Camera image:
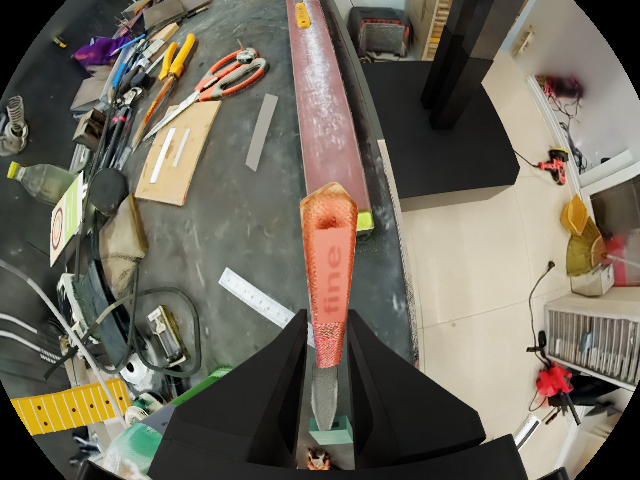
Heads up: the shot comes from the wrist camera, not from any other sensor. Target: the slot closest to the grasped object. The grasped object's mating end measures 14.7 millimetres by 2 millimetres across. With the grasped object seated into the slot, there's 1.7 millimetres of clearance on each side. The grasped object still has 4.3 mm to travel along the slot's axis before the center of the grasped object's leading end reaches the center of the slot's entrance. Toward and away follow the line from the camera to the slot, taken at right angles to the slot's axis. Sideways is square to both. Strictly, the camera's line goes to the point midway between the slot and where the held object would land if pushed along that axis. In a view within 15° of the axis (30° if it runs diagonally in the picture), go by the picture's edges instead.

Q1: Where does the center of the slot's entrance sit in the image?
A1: [328, 425]
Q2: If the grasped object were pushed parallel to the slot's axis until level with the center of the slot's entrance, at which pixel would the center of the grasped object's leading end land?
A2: [326, 431]
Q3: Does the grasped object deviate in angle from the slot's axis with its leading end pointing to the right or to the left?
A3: left
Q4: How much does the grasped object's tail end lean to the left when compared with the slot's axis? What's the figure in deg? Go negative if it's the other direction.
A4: -12
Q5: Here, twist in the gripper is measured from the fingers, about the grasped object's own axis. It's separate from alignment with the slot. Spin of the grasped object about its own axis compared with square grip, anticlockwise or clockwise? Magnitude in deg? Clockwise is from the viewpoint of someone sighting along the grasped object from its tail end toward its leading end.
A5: 11° anticlockwise
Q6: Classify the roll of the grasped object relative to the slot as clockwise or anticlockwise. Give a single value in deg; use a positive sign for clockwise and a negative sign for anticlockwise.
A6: -12
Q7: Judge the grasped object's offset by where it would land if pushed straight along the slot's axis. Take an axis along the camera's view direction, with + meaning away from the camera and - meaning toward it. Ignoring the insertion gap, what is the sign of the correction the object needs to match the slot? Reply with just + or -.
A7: +
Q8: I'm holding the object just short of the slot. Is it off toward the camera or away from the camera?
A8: It's off toward the camera.
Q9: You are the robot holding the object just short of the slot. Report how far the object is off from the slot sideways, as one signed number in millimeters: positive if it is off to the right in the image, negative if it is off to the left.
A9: -5 mm
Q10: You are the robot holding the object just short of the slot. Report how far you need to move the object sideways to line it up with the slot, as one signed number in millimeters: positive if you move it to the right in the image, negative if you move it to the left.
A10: +5 mm
